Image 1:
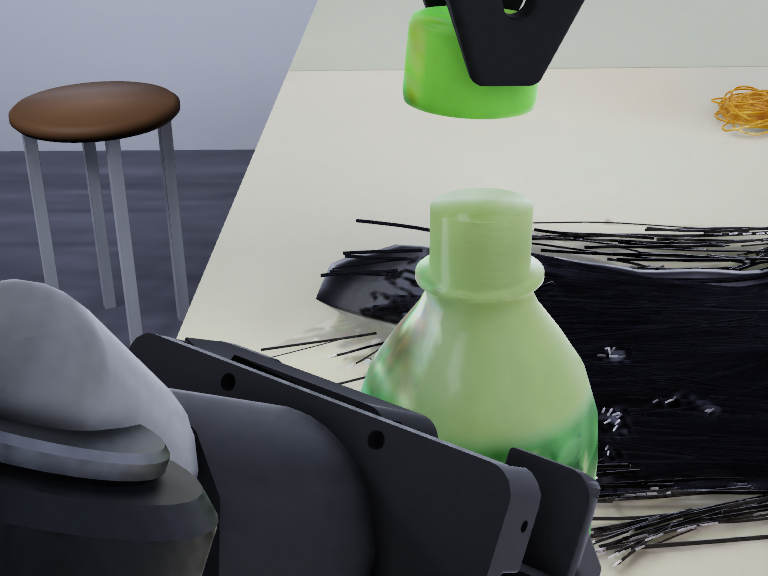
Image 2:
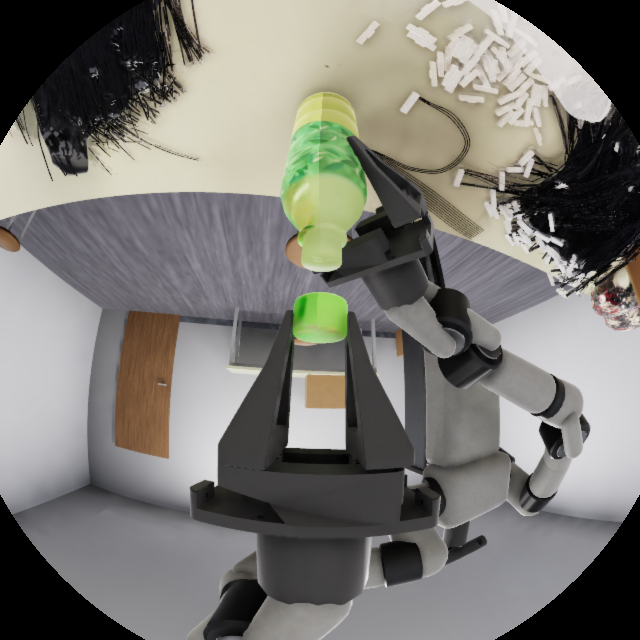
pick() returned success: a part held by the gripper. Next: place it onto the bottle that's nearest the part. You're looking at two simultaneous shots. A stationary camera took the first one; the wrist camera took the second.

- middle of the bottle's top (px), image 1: (481, 205)
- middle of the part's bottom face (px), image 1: (468, 101)
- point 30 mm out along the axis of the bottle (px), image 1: (483, 79)
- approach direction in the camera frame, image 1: [0.02, 0.90, 0.43]
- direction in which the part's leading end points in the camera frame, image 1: [-0.04, 0.91, 0.41]
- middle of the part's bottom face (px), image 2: (320, 304)
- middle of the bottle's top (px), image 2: (321, 262)
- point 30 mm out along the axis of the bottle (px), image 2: (320, 310)
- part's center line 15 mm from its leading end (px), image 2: (320, 329)
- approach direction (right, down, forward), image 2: [0.02, -0.95, 0.31]
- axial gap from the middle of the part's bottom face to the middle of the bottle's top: 25.3 mm
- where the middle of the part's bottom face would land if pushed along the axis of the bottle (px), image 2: (321, 265)
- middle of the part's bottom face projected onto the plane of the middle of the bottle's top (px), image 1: (467, 206)

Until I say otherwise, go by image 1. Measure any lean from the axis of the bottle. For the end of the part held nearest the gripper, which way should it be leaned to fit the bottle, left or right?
left

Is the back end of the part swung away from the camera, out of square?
Yes

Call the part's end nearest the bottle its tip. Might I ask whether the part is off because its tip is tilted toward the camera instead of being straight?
Yes
